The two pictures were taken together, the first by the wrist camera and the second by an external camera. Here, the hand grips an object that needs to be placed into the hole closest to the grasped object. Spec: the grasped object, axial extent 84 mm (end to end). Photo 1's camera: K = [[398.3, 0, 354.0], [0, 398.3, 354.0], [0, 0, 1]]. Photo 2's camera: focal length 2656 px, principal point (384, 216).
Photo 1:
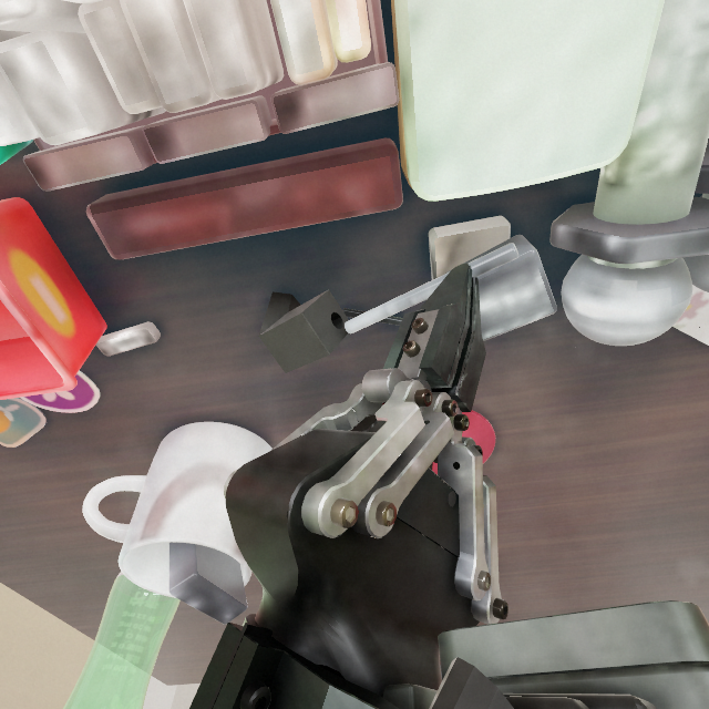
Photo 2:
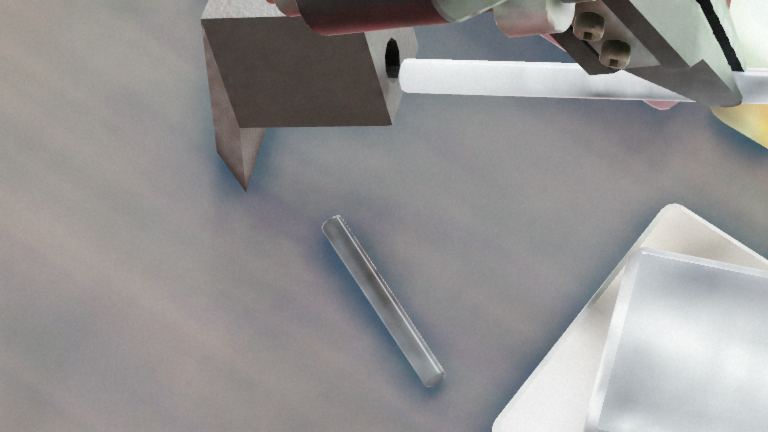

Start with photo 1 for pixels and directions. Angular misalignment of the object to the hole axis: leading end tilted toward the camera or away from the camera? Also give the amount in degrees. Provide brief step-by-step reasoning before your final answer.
Leading end at (347, 328)
50 mm back along its center line: (437, 286)
If it were straight, that would be at (435, 287)
The difference has a component of 2.4 px away from the camera
At about 0.88 px/mm, that's 2.4 / 0.88 = 2.7 mm
Its tail end leans asin(2.7 / 50) = 3° that way, so its leading end points toward the camera
Answer: toward, 3 degrees

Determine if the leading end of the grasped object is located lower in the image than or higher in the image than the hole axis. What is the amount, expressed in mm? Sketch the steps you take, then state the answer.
Leading end at (347, 328), hole at (337, 320)
Gap along the axis ≈ 3.7 mm
Pushed straight in, it lands at (342, 330)
Its miss has a component of 11.3 px down in the image
Scale that way ≈ 1.99 px/mm
Offset = 11.3 / 1.99 = 5.7 mm
Answer: lower, 5.7 mm
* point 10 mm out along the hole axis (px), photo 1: (352, 313)
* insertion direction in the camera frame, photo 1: [-0.75, 0.31, 0.58]
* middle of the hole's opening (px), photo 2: (392, 60)
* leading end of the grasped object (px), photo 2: (403, 75)
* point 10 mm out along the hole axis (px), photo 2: (441, 59)
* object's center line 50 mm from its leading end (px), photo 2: (657, 83)
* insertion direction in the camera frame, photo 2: [-0.95, 0.00, 0.33]
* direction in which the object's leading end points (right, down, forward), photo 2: [-0.95, -0.04, 0.30]
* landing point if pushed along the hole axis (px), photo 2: (384, 75)
